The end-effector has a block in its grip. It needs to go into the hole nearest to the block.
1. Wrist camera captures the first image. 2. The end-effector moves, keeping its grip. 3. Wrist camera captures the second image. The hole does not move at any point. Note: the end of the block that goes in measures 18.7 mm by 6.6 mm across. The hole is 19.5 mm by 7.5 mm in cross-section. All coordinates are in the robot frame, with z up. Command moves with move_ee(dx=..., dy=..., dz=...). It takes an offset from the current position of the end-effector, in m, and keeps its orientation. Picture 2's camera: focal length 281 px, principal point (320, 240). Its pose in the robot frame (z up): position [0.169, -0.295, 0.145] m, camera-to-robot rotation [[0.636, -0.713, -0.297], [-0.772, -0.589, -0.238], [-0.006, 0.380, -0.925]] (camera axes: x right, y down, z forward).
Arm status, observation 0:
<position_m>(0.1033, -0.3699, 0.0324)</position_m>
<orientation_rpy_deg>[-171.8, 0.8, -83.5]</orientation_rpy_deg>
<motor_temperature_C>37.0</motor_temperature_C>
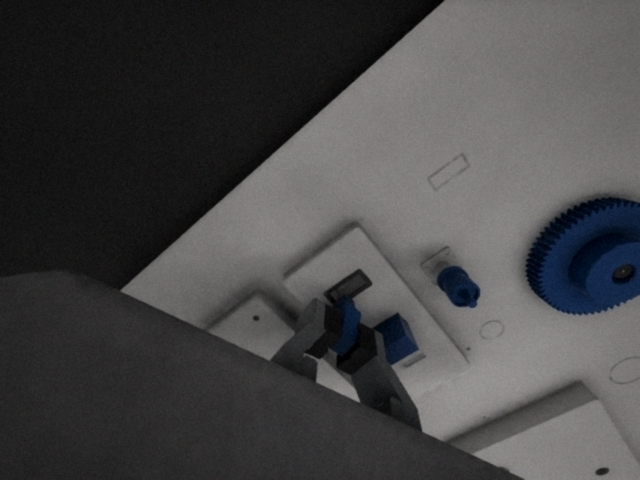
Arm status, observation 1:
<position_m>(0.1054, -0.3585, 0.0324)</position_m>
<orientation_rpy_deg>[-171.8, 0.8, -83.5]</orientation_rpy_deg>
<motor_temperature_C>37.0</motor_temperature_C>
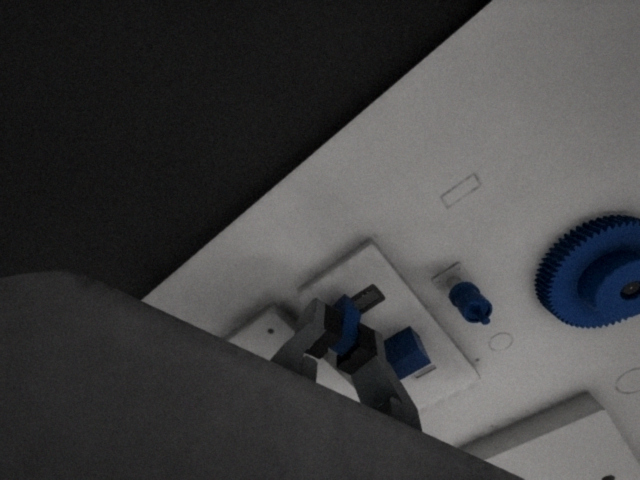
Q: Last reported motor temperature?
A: 37.0 C
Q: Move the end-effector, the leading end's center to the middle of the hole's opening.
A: move_ee(dx=0.0092, dy=-0.0092, dz=-0.0031)
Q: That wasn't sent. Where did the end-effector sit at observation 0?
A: (0.1033, -0.3699, 0.0324)
